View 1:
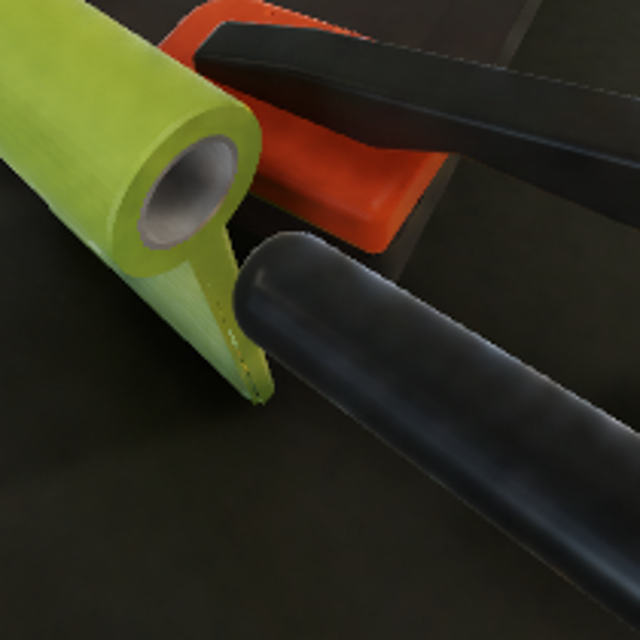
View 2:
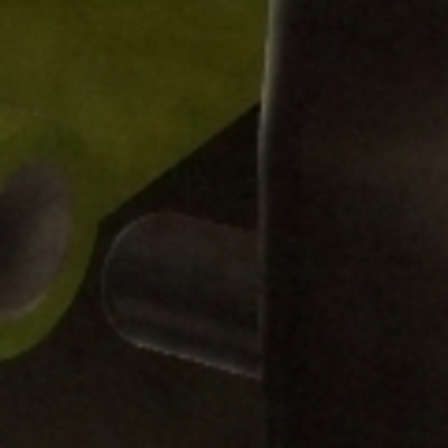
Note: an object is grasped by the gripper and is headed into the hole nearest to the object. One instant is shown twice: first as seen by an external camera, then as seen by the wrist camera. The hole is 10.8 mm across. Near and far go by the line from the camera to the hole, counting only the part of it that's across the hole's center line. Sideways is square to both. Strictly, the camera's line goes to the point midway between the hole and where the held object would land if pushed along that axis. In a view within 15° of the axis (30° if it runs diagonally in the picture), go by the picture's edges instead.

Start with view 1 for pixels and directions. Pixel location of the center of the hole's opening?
[189, 193]

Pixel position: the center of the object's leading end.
[256, 270]

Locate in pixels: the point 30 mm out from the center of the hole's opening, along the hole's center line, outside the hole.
[529, 461]

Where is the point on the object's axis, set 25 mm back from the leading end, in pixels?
[587, 495]

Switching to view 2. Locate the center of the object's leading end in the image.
[128, 271]

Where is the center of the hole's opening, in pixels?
[24, 240]

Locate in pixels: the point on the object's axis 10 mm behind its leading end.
[235, 299]

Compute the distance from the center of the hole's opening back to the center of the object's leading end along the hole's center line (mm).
8 mm

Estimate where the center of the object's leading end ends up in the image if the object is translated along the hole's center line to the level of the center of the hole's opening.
[39, 243]

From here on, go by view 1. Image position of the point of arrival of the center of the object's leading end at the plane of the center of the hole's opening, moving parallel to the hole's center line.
[184, 211]

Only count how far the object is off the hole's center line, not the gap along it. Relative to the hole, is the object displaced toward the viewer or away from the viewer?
Away from the viewer

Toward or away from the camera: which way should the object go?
Toward the camera

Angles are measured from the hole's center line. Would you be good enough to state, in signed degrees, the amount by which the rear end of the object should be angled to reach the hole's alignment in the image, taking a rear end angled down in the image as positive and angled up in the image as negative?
+5°

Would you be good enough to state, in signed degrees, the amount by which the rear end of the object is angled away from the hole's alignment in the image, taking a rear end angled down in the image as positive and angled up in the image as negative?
-5°

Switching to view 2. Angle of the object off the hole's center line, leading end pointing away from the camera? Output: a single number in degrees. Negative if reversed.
5

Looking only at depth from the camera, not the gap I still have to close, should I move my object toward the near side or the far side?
Toward the near side.

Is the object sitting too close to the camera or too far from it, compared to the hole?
Too far
